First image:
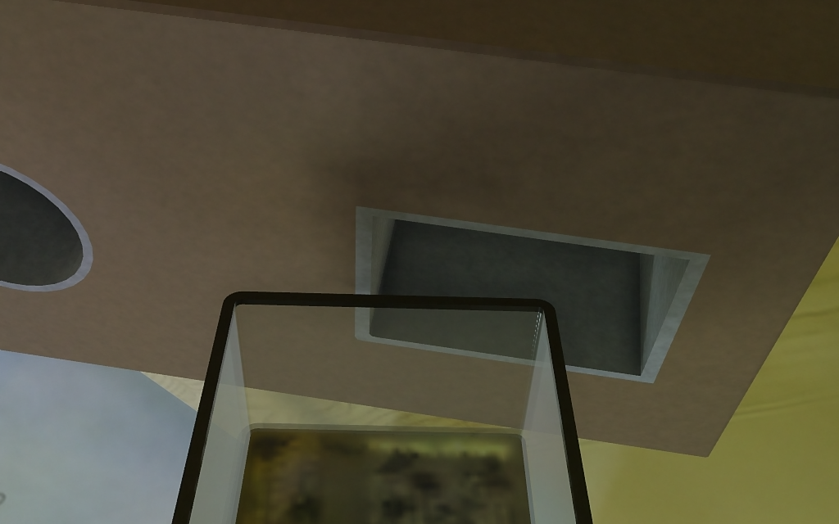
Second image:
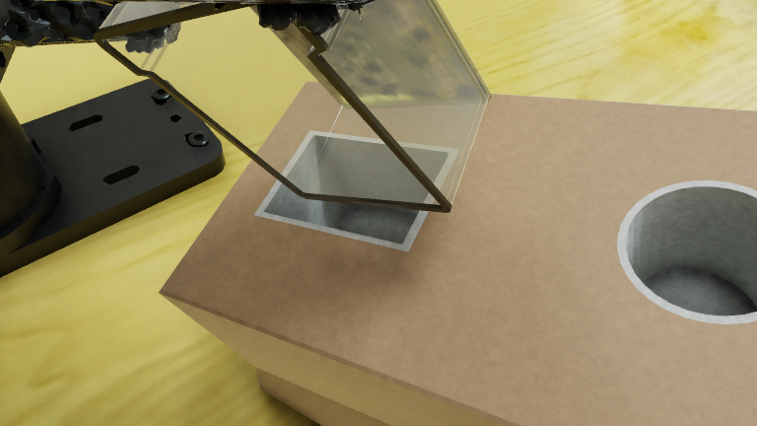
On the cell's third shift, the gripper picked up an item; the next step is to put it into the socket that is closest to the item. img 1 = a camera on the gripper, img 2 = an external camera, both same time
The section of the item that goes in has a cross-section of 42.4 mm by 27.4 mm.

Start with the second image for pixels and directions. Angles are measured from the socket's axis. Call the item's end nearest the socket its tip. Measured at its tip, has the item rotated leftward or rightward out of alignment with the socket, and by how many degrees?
Rightward, 13.0°

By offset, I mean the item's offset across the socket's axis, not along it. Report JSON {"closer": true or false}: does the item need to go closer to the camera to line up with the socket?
{"closer": false}

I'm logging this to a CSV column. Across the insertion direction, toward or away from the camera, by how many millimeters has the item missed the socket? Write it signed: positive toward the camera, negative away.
11.6

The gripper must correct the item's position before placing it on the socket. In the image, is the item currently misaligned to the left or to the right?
To the right

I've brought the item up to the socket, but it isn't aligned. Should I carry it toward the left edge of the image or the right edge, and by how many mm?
The left edge, 11.9 mm
